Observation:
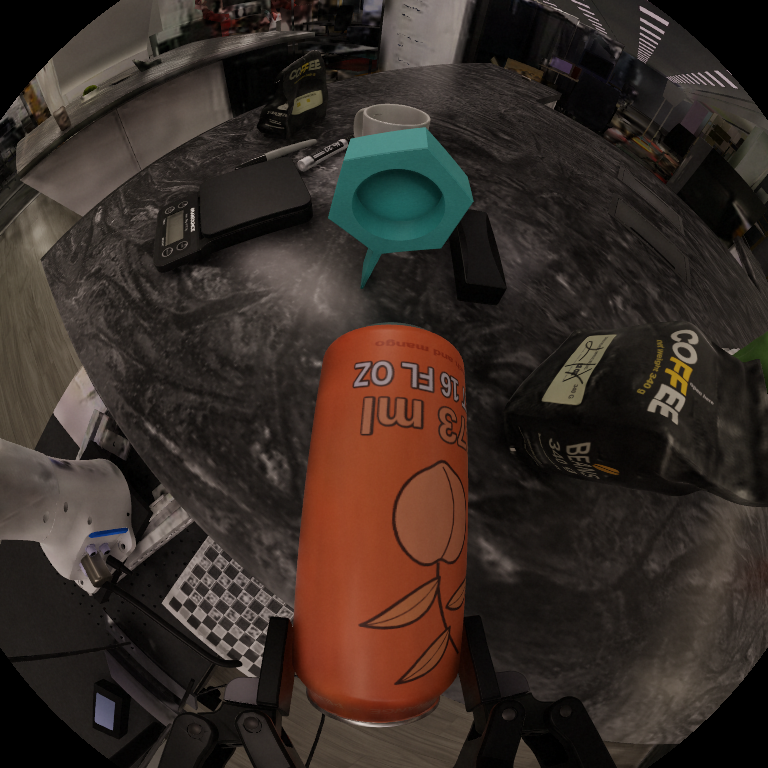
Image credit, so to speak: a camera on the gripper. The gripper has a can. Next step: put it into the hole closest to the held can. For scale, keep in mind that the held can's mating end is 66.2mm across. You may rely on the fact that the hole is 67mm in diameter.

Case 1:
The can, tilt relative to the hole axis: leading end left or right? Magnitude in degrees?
Right, 0.5°
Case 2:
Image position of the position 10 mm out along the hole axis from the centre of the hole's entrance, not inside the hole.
[398, 215]
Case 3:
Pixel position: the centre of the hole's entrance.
[398, 207]
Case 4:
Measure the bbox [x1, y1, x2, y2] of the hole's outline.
[351, 169, 445, 240]
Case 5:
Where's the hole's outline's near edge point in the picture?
[399, 168]
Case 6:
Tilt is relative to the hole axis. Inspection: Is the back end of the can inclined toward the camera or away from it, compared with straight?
The back end is inclined 4.0° toward the camera.
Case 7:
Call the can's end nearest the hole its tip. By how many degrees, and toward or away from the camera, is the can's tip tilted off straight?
4.0 degrees, away from the camera.
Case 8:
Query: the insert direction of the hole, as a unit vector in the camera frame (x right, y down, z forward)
[0.05, -0.93, 0.37]
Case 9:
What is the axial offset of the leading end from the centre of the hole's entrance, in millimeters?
121.6 mm
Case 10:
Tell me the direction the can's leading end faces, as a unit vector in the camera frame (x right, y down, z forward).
[0.06, -0.90, 0.43]
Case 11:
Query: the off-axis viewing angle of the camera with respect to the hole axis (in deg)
36.8°
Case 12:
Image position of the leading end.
[394, 352]
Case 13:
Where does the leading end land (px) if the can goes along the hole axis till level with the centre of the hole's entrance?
[399, 201]
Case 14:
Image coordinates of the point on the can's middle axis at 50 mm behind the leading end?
[388, 454]
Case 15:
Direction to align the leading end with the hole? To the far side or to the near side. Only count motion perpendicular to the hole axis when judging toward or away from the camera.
Far side
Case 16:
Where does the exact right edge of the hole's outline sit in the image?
[444, 210]
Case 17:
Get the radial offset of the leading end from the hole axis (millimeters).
6.1 mm
